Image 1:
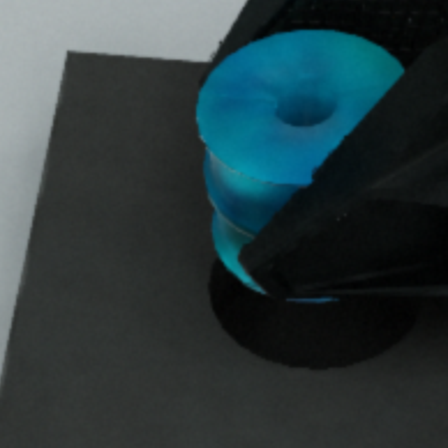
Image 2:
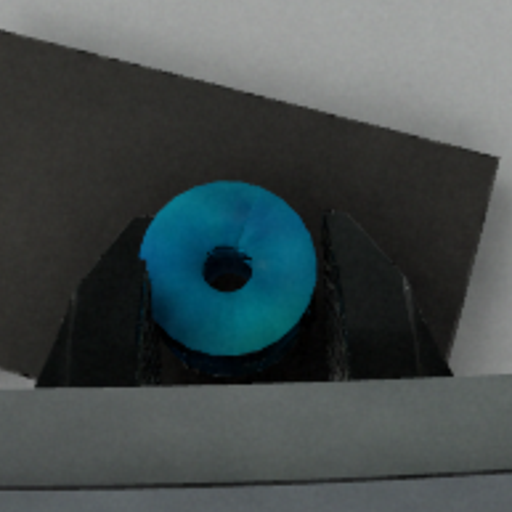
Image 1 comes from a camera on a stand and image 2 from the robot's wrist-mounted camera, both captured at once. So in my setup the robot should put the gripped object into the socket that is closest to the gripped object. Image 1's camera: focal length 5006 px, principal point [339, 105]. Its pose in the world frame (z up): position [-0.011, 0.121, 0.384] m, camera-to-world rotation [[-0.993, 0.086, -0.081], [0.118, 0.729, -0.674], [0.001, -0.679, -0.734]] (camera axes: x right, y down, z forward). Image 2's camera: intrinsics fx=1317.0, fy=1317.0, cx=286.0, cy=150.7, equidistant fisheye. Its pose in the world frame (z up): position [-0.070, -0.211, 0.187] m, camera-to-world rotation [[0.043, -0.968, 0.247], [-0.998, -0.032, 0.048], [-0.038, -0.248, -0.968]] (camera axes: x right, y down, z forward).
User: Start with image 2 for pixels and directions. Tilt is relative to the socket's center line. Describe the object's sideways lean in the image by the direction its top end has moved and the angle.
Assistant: Right, 3°
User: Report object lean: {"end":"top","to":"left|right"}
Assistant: {"end":"top","to":"right"}
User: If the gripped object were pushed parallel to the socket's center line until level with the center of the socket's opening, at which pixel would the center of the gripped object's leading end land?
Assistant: [235, 306]
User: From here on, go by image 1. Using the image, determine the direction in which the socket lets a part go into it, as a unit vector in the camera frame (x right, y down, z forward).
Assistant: [0.00, 0.68, 0.73]
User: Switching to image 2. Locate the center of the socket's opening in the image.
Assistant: [236, 305]
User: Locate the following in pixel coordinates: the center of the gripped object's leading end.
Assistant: [229, 296]
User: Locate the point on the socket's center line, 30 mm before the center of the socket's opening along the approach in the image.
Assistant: [216, 269]
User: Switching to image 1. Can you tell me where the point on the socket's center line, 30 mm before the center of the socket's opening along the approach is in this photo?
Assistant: [316, 77]
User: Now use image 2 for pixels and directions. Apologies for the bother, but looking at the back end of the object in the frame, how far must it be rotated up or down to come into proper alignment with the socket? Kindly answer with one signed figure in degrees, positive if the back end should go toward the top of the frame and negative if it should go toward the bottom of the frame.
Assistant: -4°
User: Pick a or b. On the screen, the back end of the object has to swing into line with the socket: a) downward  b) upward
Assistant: a
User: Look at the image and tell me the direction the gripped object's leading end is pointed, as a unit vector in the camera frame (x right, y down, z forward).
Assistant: [-0.02, 0.31, 0.95]
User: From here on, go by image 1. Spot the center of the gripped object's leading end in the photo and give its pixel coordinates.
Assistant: [318, 224]
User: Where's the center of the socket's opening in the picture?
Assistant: [317, 285]
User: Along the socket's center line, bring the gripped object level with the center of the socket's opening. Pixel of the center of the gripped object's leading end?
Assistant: [318, 286]
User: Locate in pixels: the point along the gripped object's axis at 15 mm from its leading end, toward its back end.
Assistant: [306, 114]
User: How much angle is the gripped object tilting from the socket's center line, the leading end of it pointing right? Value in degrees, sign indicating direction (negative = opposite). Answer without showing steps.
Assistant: 4
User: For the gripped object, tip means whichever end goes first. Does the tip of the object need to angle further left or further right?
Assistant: Further left
